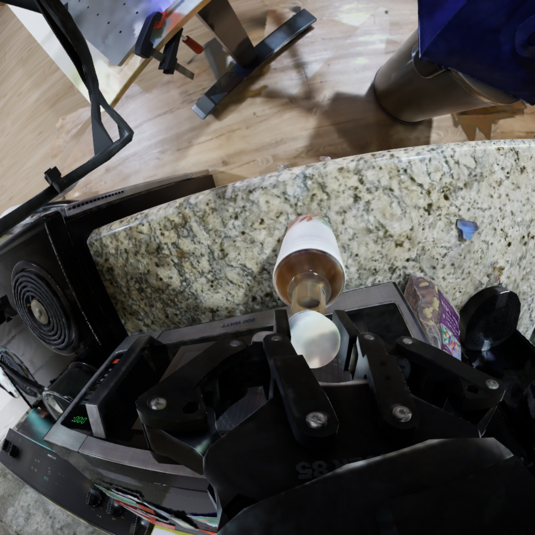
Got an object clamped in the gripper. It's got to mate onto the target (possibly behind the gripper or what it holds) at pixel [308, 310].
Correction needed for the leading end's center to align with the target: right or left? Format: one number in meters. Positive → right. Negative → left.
0.0004
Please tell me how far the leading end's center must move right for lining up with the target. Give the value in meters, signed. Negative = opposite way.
0.0004
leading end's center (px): (307, 334)
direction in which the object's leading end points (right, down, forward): [-0.01, -0.02, 1.00]
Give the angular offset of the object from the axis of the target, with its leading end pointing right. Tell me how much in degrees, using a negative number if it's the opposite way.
-9
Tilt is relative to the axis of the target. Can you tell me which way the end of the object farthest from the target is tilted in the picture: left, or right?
Right
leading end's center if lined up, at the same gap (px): (308, 334)
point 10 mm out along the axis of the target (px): (308, 318)
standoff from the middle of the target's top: 0.0279 m
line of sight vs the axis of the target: 32 deg
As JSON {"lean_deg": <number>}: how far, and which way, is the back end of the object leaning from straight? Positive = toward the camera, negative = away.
{"lean_deg": 22}
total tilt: 23 deg
